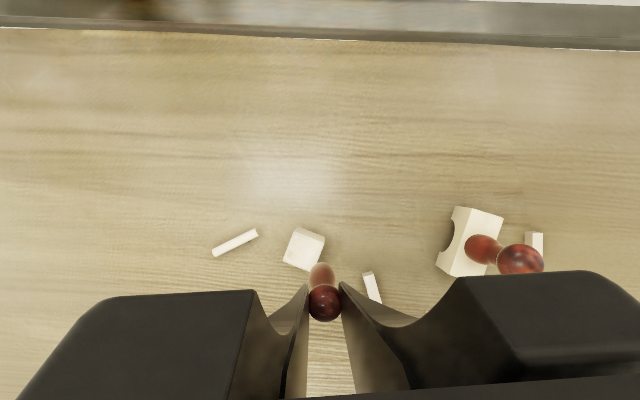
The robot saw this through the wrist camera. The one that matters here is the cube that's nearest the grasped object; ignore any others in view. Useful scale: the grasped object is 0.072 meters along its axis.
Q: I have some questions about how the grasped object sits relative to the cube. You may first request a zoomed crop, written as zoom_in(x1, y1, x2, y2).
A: zoom_in(240, 220, 380, 360)
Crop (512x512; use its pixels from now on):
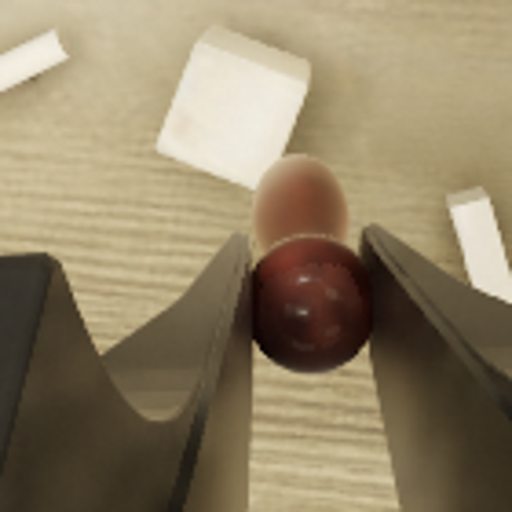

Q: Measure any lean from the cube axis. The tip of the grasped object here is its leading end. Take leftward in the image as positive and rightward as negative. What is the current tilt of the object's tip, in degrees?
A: 2.0°

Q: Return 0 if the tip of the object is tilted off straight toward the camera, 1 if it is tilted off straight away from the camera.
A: 1

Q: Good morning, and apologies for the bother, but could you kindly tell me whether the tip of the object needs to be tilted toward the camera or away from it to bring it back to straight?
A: Toward

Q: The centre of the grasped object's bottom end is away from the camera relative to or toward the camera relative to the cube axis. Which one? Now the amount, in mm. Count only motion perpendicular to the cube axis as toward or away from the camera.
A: 5.3 mm away

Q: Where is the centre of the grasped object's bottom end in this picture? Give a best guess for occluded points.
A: (298, 196)

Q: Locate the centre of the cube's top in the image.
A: (231, 119)

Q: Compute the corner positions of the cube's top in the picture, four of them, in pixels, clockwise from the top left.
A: (196, 41), (309, 85), (265, 196), (153, 152)

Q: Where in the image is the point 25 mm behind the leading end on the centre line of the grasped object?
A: (302, 229)

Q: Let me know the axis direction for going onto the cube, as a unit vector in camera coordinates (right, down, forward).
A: [0.03, -0.05, 1.00]

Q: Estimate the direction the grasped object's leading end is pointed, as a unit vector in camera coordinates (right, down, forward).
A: [-0.03, 0.05, 1.00]

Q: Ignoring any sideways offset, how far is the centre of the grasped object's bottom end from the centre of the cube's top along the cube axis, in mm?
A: Unclear at this size: probably 21 to 45 mm. A closer look would settle it.

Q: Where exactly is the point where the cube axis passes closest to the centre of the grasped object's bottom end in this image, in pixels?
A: (218, 154)

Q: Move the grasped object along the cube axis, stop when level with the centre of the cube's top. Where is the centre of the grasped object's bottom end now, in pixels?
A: (300, 155)

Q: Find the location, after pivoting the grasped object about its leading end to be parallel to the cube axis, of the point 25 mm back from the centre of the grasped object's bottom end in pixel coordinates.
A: (295, 243)
